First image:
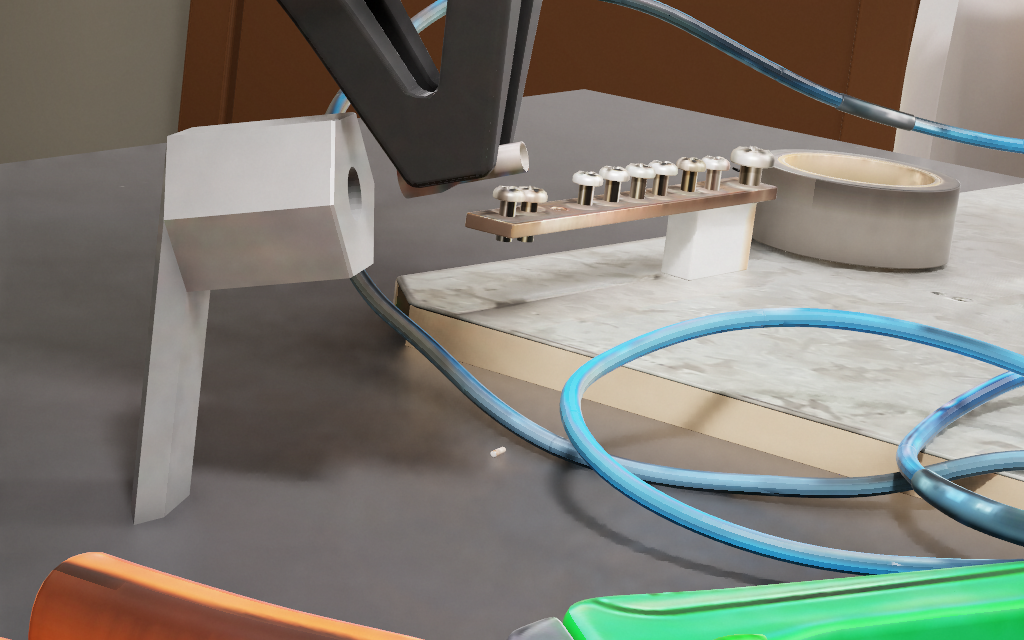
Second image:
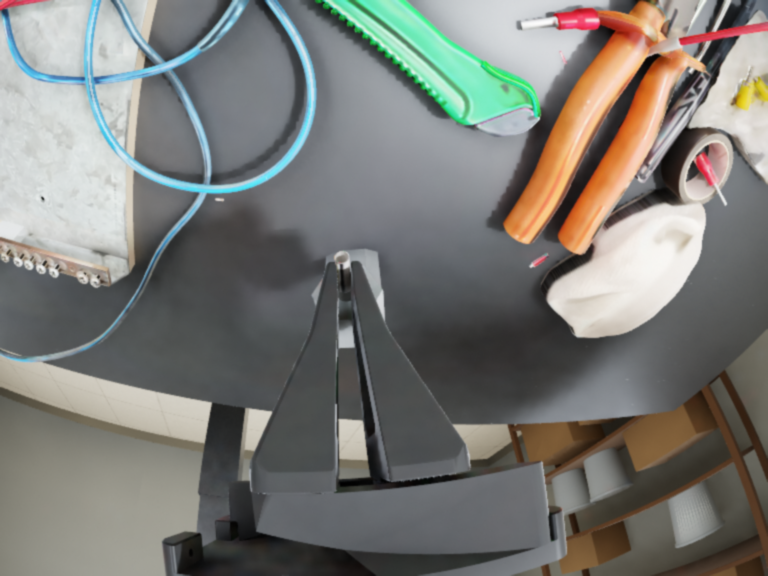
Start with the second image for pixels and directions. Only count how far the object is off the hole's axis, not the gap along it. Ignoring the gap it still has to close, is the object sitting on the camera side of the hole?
Yes

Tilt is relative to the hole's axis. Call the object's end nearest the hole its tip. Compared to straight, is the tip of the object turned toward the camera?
No

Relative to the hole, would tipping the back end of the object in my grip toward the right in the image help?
No

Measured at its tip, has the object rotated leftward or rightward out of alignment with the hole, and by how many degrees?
Leftward, 3°
